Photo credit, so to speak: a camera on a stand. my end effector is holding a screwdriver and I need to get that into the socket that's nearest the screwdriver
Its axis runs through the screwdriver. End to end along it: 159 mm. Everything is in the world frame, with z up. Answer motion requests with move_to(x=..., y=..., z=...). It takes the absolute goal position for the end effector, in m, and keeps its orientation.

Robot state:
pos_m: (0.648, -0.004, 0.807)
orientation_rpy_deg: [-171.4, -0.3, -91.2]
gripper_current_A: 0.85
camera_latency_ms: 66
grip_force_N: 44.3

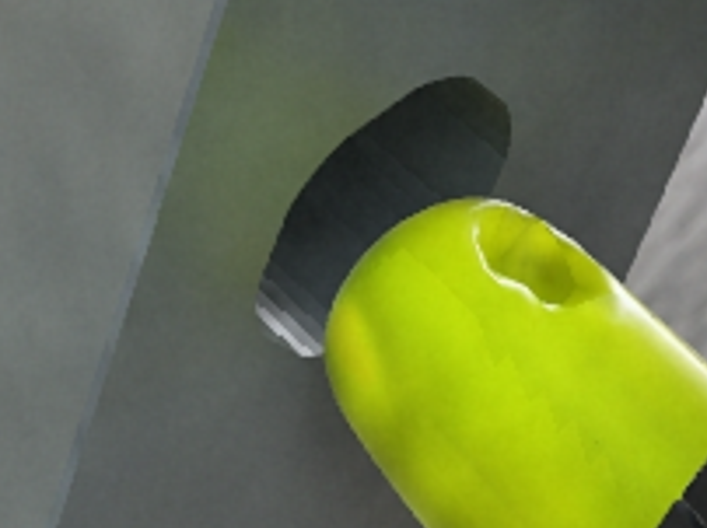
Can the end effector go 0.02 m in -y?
move_to(x=0.648, y=-0.024, z=0.807)
